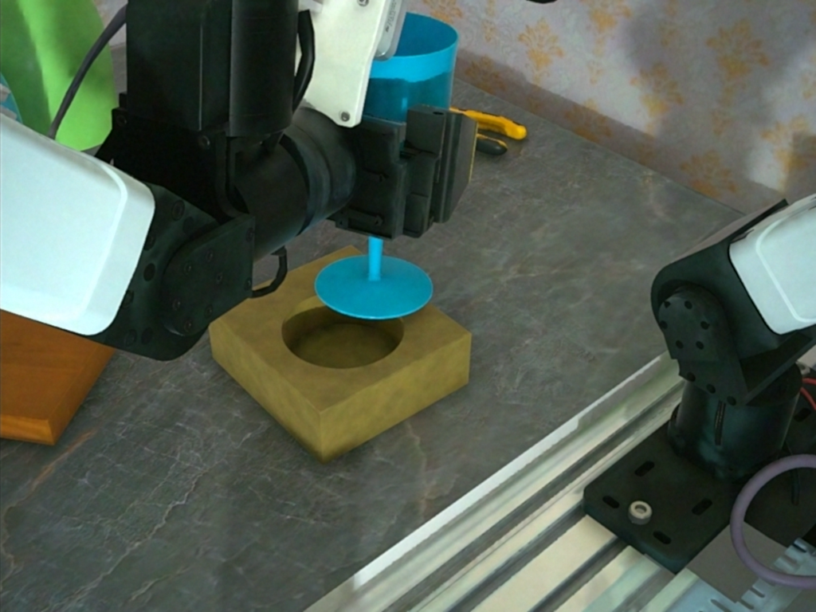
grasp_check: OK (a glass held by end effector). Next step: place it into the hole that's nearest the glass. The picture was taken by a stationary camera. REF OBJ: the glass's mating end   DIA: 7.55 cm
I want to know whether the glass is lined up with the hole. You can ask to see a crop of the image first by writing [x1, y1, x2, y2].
[120, 0, 570, 450]
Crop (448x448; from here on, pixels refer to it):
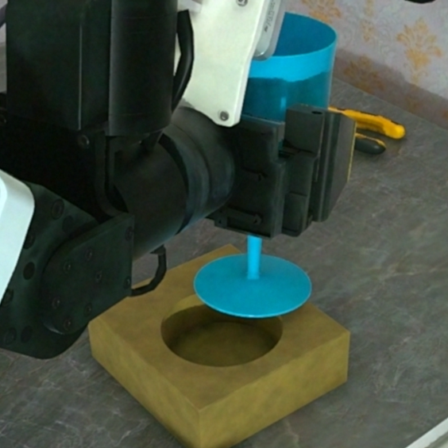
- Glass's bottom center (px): [252, 285]
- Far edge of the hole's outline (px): [222, 289]
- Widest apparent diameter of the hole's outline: 123 px
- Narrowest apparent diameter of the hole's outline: 77 px
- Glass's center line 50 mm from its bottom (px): [255, 216]
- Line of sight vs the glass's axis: 58°
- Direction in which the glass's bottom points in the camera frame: [-0.06, 0.84, 0.54]
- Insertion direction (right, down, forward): [-0.01, 0.79, 0.61]
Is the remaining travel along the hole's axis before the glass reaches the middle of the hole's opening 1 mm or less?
No
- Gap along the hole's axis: 18 mm
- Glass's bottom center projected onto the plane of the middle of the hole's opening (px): [252, 307]
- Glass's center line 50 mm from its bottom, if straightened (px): [252, 219]
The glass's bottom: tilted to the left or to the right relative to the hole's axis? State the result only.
Left
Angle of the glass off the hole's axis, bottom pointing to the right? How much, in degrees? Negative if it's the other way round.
-3
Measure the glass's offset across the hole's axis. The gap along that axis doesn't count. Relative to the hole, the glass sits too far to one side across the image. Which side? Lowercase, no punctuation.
right
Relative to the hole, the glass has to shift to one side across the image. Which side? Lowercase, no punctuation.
left
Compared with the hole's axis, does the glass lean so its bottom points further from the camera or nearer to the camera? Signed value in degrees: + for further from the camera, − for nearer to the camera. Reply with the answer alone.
-5
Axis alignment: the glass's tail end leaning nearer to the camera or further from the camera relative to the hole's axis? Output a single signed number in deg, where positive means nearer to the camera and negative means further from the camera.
-5
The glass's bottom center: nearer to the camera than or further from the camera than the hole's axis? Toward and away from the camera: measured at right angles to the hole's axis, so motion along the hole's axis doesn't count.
Further
